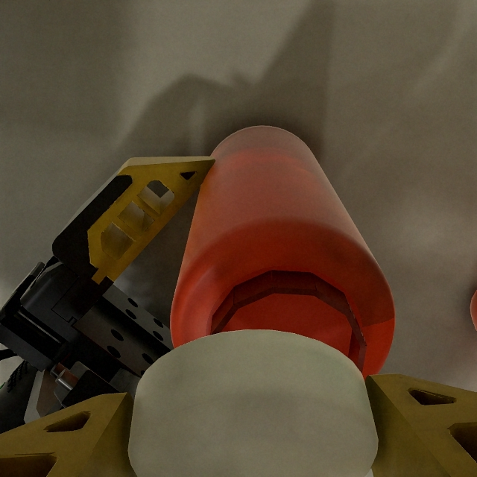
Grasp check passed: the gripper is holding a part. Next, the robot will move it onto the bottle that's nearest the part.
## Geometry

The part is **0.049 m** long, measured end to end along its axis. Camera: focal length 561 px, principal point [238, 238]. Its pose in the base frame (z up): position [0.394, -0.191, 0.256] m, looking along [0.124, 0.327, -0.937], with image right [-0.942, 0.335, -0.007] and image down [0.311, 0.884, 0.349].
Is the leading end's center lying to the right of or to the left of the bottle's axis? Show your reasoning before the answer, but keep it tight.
Leading end at [250, 398], bottle at [286, 357]
Gap along the axis ≈ 21.8 mm
Pushed straight on, it lands at [249, 335]
Its miss has a component of 35.2 px left
Scale that way ≈ 4.65 px/mm
Offset = 35.2 / 4.65 = 7.6 mm
So: Left
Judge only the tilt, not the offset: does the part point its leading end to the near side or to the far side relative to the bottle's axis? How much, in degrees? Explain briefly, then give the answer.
If it were straight, the part would be seen about 36° from end-on
It's seen about 57° from end-on
Its back end leans 57 - 36 = 21° to the far side, so its leading end points to the near side
So: Near side, 21°
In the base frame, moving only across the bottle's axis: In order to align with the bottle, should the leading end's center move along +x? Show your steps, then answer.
Move right ≈ 7.6 mm, along [-0.97, 0.25, 0.00]
Move to the far side ≈ 6.2 mm, along [0.25, 0.97, 0.00]
x: 7.6 × -0.97 + 6.2 × 0.25 = -5.8 mm
So: No
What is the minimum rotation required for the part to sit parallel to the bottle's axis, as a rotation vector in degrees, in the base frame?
[20, -5, 0]
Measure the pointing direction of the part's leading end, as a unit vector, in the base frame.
[-0.09, -0.34, -0.94]
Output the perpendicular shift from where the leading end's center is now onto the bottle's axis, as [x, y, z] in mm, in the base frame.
[-5.8, 7.9, 0.0]
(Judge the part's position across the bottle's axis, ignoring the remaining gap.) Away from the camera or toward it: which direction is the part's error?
Toward the camera.
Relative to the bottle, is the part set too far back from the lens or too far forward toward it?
Too far forward toward the lens, 6.2 mm.
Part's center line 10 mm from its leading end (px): [253, 451]
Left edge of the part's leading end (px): [137, 406]
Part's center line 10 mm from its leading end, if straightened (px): [251, 437]
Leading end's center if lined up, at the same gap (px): [295, 424]
